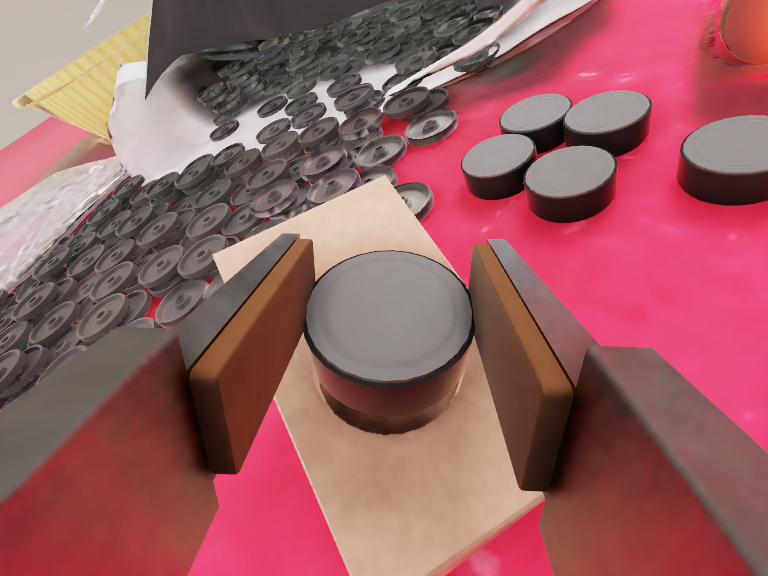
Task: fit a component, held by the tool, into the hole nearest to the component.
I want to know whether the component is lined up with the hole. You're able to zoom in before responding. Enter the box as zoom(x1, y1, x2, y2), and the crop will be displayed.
zoom(240, 260, 500, 520)
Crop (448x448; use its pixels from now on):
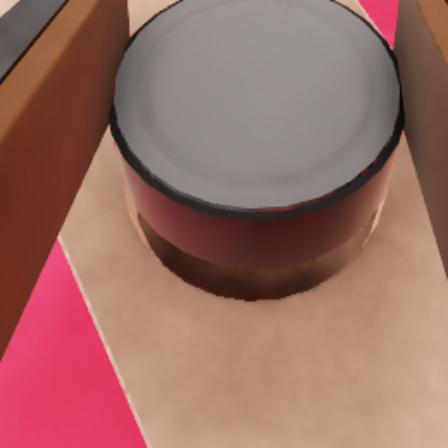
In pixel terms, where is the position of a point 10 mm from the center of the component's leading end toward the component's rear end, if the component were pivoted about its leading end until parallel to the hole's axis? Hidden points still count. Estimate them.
(255, 123)
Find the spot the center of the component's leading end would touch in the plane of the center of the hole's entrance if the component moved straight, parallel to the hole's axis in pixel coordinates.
(257, 162)
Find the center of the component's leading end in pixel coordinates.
(256, 148)
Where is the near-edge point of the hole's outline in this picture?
(265, 301)
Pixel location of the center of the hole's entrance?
(254, 159)
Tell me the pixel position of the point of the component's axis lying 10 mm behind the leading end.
(256, 102)
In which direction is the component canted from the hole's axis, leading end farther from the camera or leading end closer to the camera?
Closer
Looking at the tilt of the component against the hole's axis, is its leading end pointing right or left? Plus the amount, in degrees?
2 deg left
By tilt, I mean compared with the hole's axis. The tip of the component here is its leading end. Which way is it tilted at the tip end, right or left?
left
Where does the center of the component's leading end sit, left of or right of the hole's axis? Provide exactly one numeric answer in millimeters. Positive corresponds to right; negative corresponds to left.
0.4
